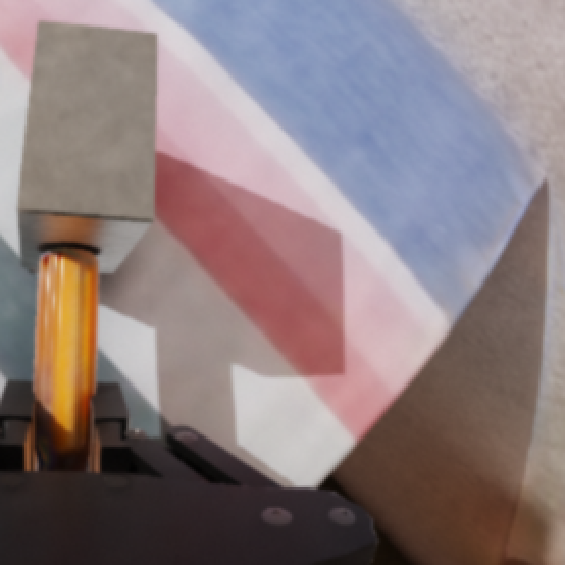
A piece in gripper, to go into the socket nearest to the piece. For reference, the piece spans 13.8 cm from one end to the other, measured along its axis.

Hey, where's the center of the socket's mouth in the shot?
(69,249)
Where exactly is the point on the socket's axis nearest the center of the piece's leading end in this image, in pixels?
(69,253)
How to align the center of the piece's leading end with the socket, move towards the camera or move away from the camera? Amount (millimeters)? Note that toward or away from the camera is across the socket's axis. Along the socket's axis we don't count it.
Can't tell exactly from this view: somewhere between 3 mm towards and 7 mm away. I'd look again from closer, or from another side.
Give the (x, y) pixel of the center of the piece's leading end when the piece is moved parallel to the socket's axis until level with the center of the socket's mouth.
(69,247)
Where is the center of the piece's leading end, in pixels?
(69,250)
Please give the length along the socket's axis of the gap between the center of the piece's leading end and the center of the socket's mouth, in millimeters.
1 mm
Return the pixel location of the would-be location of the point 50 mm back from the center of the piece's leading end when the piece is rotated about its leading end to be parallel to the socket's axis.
(59,458)
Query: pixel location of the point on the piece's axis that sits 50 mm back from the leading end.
(62,459)
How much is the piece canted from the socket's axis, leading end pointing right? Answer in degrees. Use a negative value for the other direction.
-0.9
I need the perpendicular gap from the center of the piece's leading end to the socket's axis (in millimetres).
3 mm
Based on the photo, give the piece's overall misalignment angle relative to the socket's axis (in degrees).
3.8 deg
